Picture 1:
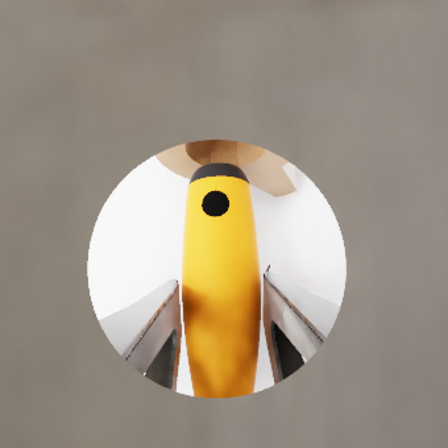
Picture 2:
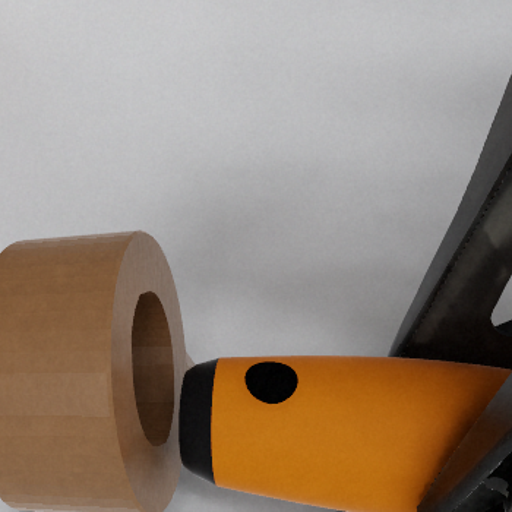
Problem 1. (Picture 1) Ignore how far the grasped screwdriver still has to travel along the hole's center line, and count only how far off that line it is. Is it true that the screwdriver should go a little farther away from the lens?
No
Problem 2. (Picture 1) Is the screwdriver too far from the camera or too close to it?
Too far from the camera, by 10 mm.
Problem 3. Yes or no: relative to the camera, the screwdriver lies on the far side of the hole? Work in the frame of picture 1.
Yes
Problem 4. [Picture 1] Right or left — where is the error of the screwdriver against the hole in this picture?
Left
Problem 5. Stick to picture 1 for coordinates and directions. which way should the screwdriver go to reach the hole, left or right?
right
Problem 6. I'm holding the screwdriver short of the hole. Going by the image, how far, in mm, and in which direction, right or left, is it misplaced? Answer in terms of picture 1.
3 mm, left
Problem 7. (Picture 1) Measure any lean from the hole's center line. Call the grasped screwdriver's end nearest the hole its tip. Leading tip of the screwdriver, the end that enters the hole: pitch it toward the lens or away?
Away
